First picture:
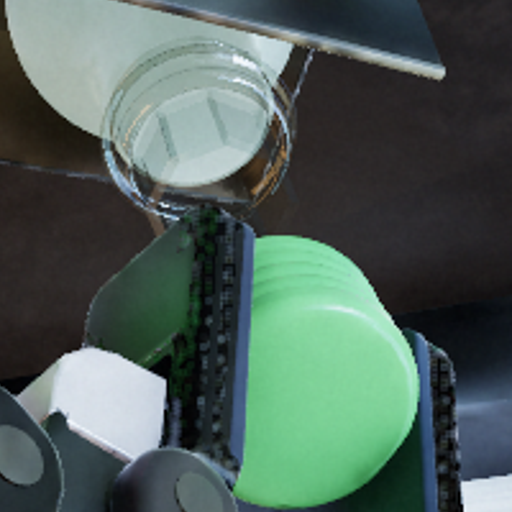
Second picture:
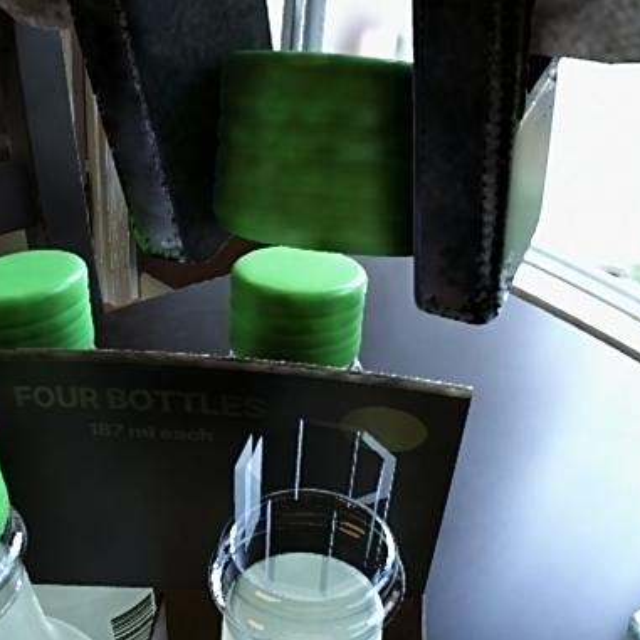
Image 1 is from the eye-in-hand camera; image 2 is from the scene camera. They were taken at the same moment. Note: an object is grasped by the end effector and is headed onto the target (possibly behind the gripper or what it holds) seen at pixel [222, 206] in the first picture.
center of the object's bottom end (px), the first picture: (267, 334)
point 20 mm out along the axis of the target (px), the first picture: (249, 287)
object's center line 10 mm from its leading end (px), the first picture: (288, 376)
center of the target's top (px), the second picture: (316, 462)
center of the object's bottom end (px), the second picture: (338, 226)
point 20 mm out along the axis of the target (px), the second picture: (330, 318)
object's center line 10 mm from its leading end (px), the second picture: (348, 132)
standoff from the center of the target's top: 30.7 mm
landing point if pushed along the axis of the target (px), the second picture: (316, 460)
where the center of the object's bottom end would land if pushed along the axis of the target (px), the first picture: (223, 203)
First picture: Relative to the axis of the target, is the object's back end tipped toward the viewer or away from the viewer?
toward
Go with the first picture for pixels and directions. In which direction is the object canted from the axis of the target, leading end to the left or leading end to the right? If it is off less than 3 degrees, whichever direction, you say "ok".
left
